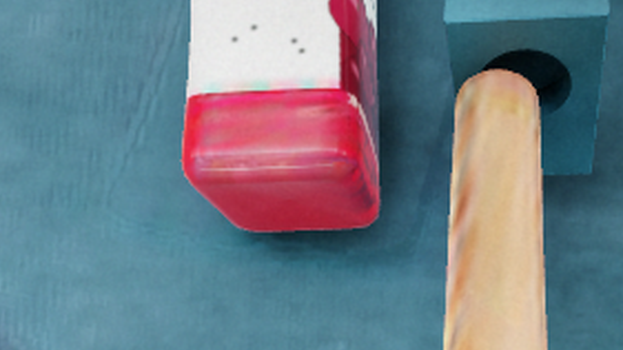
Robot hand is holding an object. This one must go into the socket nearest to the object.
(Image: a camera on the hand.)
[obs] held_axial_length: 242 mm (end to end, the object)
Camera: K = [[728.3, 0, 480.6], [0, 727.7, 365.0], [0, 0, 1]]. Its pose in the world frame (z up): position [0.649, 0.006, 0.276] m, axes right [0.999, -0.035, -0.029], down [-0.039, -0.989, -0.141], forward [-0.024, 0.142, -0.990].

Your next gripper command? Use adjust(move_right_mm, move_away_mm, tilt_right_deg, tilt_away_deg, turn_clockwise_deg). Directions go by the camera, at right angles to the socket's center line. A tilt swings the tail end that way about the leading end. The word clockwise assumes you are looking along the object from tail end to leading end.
adjust(8.3, -3.7, 0, 6, 0)
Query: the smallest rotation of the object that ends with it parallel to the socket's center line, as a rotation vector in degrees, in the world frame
[6, 0, 0]
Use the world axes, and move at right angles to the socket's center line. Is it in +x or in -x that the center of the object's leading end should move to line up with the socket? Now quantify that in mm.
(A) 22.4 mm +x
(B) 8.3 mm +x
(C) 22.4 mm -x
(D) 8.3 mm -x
B
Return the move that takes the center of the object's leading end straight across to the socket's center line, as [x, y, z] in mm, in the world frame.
[8.3, 0.7, 3.7]
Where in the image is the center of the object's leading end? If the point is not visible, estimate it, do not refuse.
[497, 102]
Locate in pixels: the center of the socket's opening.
[523, 87]
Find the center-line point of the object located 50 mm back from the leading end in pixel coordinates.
[496, 224]
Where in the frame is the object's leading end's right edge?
[538, 101]
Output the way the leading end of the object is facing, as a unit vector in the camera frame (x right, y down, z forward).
[0.01, -0.87, 0.50]
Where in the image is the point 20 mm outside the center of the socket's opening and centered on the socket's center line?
[524, 138]
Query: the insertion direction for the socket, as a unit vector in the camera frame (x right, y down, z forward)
[0.01, -0.92, 0.40]
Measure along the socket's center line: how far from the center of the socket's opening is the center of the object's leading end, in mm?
2.2 mm
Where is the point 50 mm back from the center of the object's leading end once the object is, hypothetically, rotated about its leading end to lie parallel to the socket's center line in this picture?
[496, 236]
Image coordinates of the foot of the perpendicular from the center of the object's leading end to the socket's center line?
[523, 92]
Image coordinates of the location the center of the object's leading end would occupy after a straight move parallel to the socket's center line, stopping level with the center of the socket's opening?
[497, 97]
